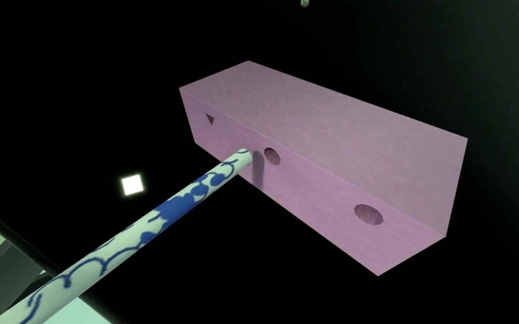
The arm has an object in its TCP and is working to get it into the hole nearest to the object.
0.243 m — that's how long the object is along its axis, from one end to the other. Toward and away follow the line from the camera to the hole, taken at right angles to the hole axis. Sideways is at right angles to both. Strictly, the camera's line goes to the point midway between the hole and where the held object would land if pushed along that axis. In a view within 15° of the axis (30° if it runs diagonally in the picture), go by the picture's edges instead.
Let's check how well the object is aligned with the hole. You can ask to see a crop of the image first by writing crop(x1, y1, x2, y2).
crop(200, 110, 310, 220)
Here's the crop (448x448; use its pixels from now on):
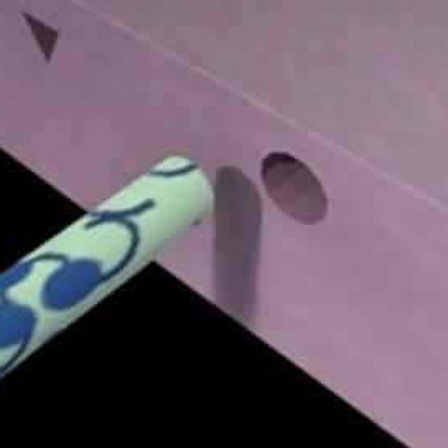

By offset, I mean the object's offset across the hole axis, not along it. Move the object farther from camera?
No

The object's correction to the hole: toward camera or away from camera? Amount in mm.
Toward camera, 3.3 mm.
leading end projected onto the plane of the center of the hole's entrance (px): (238, 149)
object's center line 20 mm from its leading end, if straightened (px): (39, 301)
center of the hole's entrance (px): (293, 189)
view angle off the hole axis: 54.7 degrees
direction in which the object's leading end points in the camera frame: [0.68, -0.53, 0.51]
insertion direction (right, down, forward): [0.66, -0.54, 0.52]

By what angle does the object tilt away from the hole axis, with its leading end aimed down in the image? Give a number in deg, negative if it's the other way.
0.9
